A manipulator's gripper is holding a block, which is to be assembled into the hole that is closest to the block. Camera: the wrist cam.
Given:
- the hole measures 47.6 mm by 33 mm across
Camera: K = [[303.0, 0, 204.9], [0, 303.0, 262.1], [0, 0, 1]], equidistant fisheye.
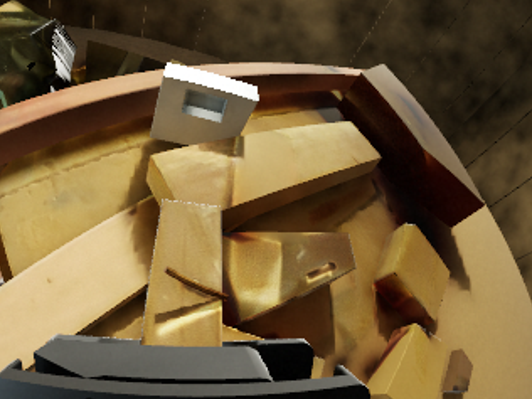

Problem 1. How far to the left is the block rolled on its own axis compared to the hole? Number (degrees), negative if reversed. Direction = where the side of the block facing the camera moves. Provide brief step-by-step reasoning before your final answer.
Across its leading end, its midline runs from (162, 213) to (220, 221)
Matched to the hole, that would run from (163, 210) to (219, 224)
So it's rolled about 9° to the left
Answer: 9
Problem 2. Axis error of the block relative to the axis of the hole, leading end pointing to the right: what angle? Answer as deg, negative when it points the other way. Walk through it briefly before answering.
Leading end at (191, 217)
50 mm back along its center line: (186, 270)
If it were straight, that would be at (185, 278)
The difference has a component of 0.0 px to the left
At about 1.46 px/mm, that's 0.0 / 1.46 = 0.0 mm
Its rear end leans asin(0.0 / 50) = 0° that way
Answer: 0
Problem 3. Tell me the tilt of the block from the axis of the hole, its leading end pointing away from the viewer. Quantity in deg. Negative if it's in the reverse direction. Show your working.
If it were straight, the block would be seen about 58° from end-on
It's seen about 45° from end-on
Its rear end leans 58 - 45 = 13° toward the viewer, so its leading end points away from the viewer
Answer: 13
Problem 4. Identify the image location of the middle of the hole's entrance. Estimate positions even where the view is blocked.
(204, 106)
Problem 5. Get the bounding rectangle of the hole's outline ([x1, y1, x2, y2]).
[181, 88, 227, 122]
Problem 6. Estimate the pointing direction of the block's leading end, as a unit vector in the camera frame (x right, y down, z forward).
[0.04, -0.80, 0.59]
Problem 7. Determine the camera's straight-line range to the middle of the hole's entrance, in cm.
33.1 cm
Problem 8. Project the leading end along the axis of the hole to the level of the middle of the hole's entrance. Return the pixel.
(204, 106)
